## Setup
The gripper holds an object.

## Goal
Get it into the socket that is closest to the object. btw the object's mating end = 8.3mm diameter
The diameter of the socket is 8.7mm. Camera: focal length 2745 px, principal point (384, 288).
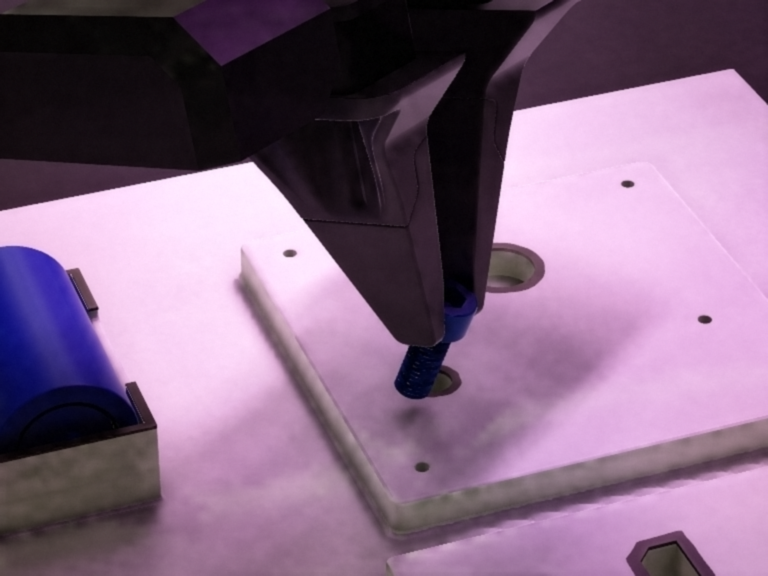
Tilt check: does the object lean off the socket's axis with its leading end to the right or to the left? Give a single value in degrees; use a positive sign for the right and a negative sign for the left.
-17

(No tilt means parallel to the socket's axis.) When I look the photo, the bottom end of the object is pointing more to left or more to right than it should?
left
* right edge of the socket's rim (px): (452, 380)
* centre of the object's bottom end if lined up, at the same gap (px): (433, 364)
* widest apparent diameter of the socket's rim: 38 px
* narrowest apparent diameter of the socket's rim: 23 px

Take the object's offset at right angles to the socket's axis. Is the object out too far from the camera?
No

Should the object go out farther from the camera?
Yes
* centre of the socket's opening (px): (432, 380)
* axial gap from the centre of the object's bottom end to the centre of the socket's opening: 4.6 mm
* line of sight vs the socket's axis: 54 degrees
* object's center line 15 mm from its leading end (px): (431, 340)
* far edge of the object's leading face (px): (412, 375)
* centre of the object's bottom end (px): (411, 387)
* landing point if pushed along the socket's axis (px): (411, 404)
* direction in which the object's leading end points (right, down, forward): [-0.29, 0.73, 0.62]

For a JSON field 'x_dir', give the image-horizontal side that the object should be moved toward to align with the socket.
right

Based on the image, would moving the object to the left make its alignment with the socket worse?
Yes
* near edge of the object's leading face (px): (411, 400)

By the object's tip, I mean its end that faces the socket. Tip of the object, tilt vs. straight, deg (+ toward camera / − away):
-6°

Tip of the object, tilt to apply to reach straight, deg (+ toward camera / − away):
6°
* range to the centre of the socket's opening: 62.7 cm
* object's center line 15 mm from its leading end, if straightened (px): (411, 333)
